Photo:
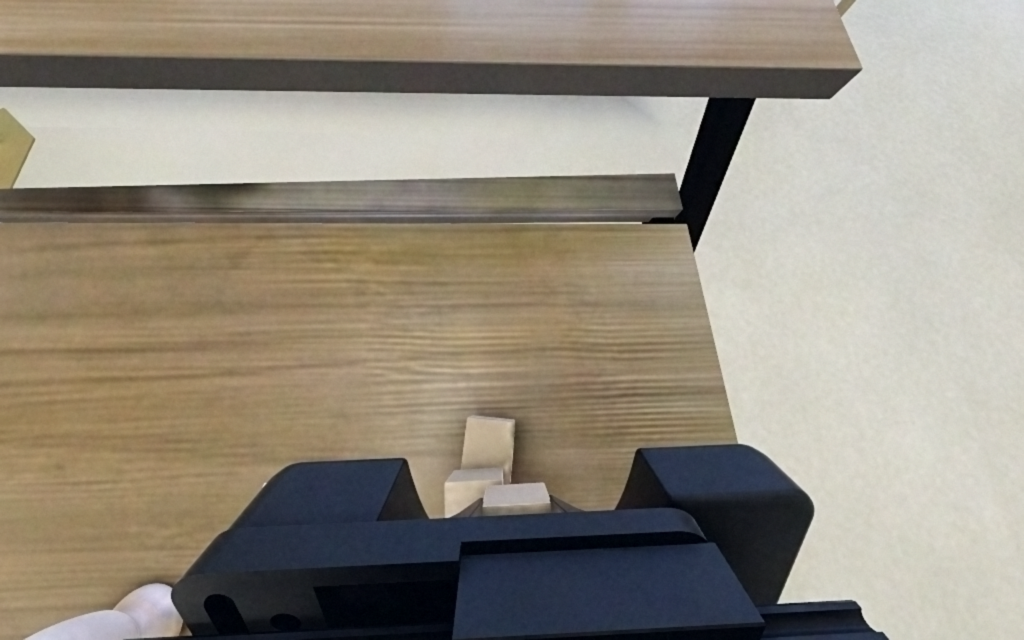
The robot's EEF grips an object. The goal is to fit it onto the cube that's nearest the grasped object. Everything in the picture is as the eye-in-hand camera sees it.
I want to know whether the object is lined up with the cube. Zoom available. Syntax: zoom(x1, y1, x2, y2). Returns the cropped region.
zoom(380, 370, 640, 630)
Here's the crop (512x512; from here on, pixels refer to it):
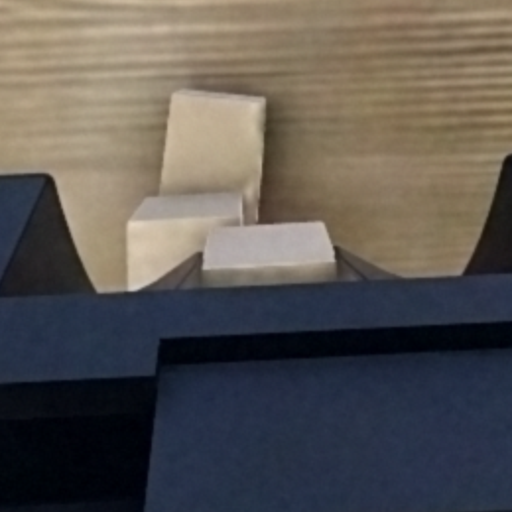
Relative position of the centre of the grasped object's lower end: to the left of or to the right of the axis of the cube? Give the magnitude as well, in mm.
right, 20.7 mm
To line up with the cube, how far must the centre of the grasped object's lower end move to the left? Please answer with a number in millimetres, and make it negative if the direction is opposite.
20.7
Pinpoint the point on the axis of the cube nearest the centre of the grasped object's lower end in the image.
(185, 285)
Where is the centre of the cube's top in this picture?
(185, 282)
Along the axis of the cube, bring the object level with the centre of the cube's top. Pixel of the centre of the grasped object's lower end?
(268, 286)
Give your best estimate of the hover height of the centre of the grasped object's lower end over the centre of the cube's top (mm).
1.6 mm
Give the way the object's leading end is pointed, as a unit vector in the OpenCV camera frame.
[-0.02, 0.22, 0.98]
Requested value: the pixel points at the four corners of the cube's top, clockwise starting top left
(126, 221), (242, 214), (247, 346), (125, 354)
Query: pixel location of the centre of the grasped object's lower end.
(268, 289)
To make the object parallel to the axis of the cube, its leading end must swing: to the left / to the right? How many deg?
left, 1°
